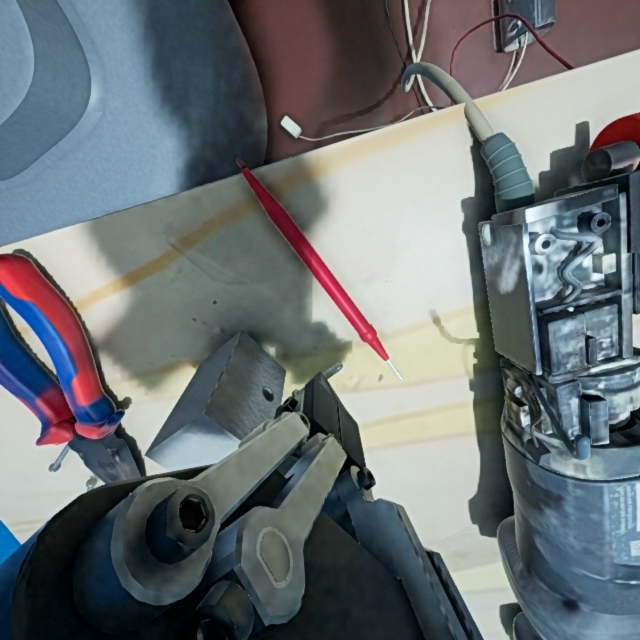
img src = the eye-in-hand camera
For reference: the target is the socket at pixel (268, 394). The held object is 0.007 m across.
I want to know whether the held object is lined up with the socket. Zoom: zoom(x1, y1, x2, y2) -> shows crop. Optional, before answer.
zoom(220, 350, 330, 460)
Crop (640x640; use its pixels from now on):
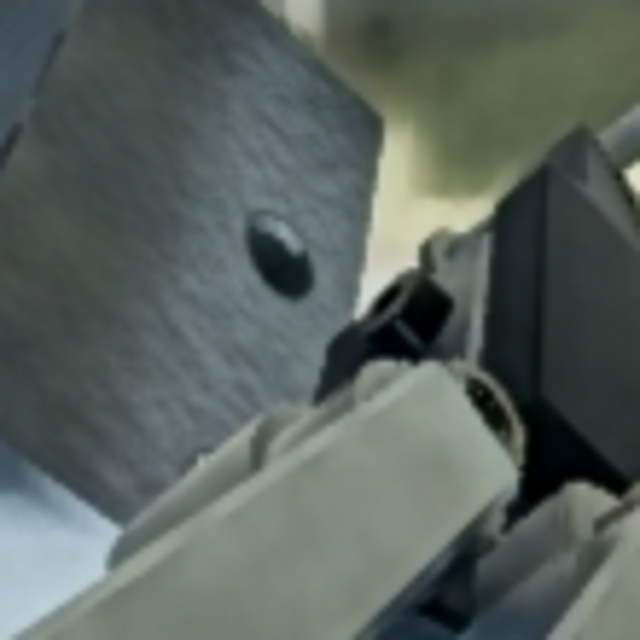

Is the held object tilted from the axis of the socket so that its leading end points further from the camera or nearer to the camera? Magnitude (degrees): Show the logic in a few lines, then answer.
If it were straight, the held object would be seen about 62° from end-on
It's seen about 57° from end-on
Its tail end leans 62 - 57 = 5° nearer to the camera, so its leading end points further from the camera
Final answer: 5 degrees further

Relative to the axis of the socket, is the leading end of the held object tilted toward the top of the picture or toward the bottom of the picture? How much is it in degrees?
2 degrees down

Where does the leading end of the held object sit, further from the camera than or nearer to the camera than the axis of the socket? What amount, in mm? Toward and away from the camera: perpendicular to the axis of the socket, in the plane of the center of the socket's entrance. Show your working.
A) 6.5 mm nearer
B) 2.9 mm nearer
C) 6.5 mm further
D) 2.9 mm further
Leading end at (436, 277), socket at (280, 257)
Gap along the axis ≈ 8.4 mm
Pushed straight in, it lands at (366, 323)
Its miss has a component of 39.5 px further from the camera
Scale that way ≈ 6.09 px/mm
Offset = 39.5 / 6.09 = 6.5 mm
Final answer: C
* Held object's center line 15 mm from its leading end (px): (559, 191)
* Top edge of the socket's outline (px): (256, 217)
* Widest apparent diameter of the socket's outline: 92 px
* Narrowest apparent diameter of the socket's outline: 51 px
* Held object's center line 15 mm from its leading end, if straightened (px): (567, 193)
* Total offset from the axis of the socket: 11.1 mm
